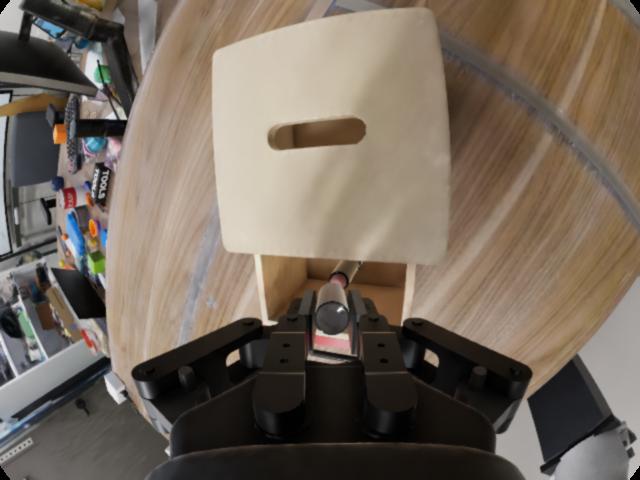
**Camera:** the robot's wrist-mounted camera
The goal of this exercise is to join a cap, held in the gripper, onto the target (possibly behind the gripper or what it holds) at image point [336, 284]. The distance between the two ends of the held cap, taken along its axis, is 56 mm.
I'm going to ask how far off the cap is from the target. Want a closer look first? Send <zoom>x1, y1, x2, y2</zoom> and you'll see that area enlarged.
<zoom>270, 250, 370, 350</zoom>
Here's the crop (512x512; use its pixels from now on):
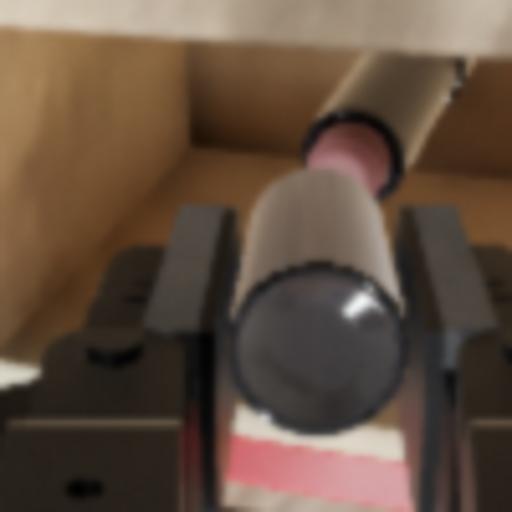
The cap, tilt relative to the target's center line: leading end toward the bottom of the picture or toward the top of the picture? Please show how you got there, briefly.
Leading end at (316, 234)
50 mm back along its center line: (318, 335)
If it were straight, that would be at (178, 434)
The difference has a component of 103.6 px toward the top of the picture
At about 7.85 px/mm, that's 103.6 / 7.85 = 13.2 mm
Its rear end leans asin(13.2 / 50) = 15° that way, so its leading end points toward the bottom of the picture
=> Down
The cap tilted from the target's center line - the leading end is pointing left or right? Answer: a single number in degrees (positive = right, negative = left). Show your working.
Leading end at (316, 234)
50 mm back along its center line: (318, 335)
If it were straight, that would be at (178, 434)
The difference has a component of 130.0 px right
At about 9.21 px/mm, that's 130.0 / 9.21 = 14.1 mm
Its rear end leans asin(14.1 / 50) = 16° that way, so its leading end points left
=> -16
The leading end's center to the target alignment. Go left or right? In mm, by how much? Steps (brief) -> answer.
Leading end at (316, 234), target at (339, 178)
Gap along the axis ≈ 12.5 mm
Pushed straight on, it lands at (341, 196)
Its miss has a component of 2.0 px right
Scale that way ≈ 6.7 px/mm
Offset = 2.0 / 6.7 = 0.3 mm
=> Left, 0.3 mm
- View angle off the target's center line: 29°
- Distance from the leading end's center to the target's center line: 2.9 mm
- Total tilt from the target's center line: 23°
